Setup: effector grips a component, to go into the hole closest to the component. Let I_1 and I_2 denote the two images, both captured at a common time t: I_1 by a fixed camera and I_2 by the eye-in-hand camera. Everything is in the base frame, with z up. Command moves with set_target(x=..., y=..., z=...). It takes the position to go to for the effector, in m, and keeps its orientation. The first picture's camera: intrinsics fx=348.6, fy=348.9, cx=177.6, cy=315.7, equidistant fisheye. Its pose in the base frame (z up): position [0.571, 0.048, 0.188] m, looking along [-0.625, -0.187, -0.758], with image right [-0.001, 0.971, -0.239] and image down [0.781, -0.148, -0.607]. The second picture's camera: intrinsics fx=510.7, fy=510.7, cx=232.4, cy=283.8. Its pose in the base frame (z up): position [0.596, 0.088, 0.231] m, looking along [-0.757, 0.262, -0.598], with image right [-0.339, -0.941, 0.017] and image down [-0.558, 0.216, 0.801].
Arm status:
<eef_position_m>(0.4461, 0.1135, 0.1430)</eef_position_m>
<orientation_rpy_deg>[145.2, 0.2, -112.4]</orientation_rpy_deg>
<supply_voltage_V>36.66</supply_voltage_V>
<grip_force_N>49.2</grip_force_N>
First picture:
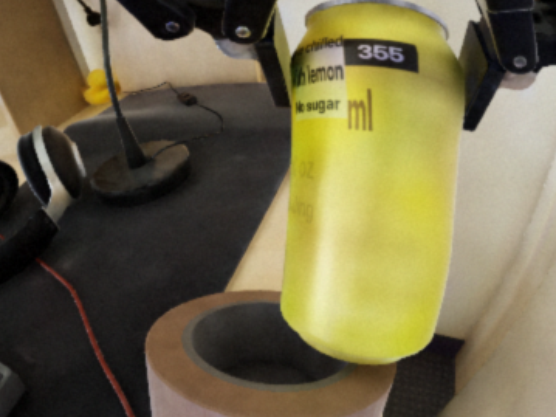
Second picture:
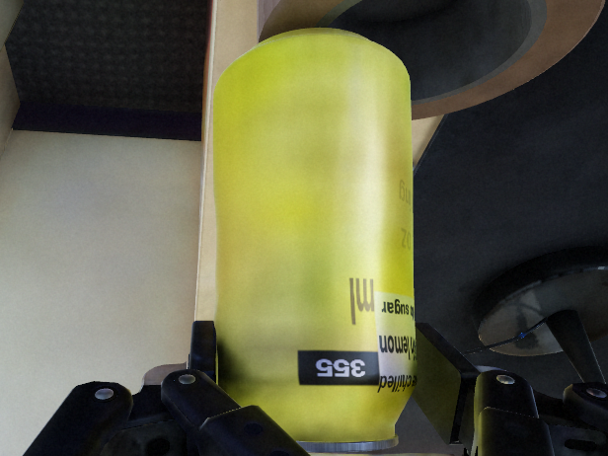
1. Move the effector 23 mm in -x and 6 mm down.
set_target(x=0.4231, y=0.1135, z=0.1370)

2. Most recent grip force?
49.2 N
